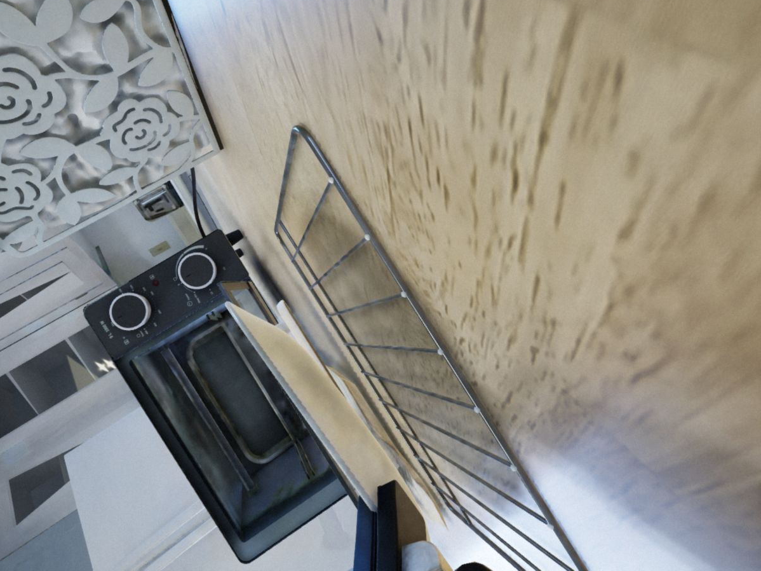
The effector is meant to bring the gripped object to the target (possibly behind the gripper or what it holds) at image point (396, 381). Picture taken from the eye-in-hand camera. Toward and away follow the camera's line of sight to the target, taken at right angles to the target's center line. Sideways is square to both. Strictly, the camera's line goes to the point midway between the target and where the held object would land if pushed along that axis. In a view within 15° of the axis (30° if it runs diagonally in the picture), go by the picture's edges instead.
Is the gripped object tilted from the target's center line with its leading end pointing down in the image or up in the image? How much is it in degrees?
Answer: up, 3 degrees
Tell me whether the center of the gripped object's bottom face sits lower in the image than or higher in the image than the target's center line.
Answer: lower
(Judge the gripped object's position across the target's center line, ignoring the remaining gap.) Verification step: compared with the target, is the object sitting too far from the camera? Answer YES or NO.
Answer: NO
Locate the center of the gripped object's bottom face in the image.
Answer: x=352, y=418
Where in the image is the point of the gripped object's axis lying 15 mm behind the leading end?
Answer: x=328, y=437
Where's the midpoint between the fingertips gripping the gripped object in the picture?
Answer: x=391, y=506
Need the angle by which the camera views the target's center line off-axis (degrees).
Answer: 79 degrees
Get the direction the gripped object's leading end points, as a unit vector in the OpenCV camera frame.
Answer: [0.78, -0.57, 0.26]
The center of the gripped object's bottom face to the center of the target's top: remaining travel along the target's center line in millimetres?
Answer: 31.5 mm
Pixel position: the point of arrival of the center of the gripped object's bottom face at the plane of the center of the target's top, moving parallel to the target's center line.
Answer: x=401, y=382
